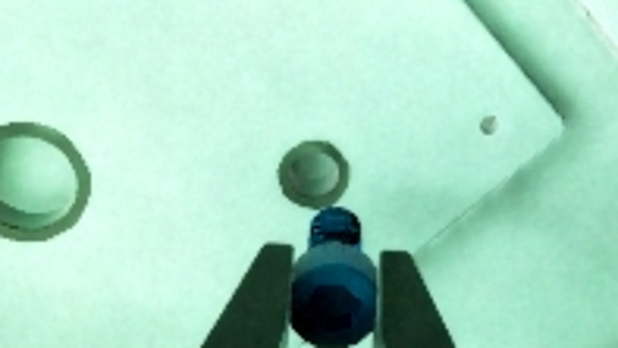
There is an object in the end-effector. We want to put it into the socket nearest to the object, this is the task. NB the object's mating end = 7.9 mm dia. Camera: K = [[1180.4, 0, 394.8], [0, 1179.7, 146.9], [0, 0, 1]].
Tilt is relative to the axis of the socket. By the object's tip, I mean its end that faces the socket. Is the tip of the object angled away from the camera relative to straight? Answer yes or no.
yes
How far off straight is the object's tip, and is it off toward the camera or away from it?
2°, away from the camera
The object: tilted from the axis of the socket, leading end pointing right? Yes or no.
yes
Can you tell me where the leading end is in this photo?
(335, 229)
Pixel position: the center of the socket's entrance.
(313, 175)
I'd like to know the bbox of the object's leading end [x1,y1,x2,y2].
[309, 205, 361, 253]
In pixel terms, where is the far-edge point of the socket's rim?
(317, 198)
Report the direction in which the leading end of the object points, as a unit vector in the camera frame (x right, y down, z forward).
[-0.04, -0.30, 0.95]
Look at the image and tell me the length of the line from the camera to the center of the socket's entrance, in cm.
20.7 cm
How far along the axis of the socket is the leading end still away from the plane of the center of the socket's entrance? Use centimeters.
2.8 cm
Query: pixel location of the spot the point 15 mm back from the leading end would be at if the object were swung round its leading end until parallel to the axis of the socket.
(342, 271)
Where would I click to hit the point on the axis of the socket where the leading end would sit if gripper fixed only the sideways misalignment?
(321, 240)
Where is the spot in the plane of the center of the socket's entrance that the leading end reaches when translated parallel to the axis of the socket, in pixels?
(325, 165)
